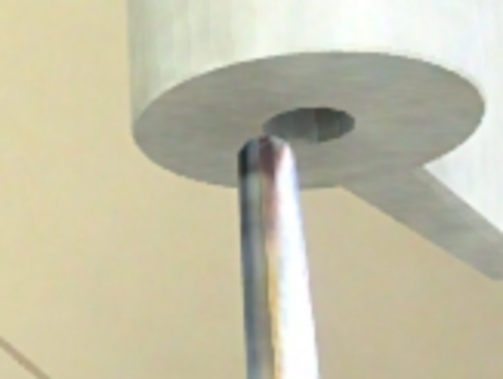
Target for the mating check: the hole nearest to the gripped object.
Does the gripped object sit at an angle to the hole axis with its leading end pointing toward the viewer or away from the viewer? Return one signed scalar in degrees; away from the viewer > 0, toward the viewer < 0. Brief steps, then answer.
Leading end at [264, 141]
20 mm back along its center line: [276, 299]
If it were straight, that would be at [275, 299]
The difference has a component of 0.0 px toward the viewer
At about 2.71 px/mm, that's 0.0 / 2.71 = 0.0 mm
Its tail end leans asin(0.0 / 20) = 0° that way
So: 0

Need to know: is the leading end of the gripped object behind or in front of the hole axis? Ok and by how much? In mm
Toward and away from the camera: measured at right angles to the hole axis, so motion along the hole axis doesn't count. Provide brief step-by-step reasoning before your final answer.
Leading end at [264, 141], hole at [308, 126]
Gap along the axis ≈ 5.6 mm
Pushed straight in, it lands at [261, 99]
Its miss has a component of 30.3 px toward the viewer
Scale that way ≈ 3.23 px/mm
Offset = 30.3 / 3.23 = 9.4 mm
So: In front, 9.4 mm

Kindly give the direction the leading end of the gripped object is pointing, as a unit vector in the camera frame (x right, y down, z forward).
[-0.04, -0.92, 0.39]

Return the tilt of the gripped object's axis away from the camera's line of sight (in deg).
67°

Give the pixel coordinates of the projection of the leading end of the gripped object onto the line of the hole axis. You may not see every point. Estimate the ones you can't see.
[312, 167]
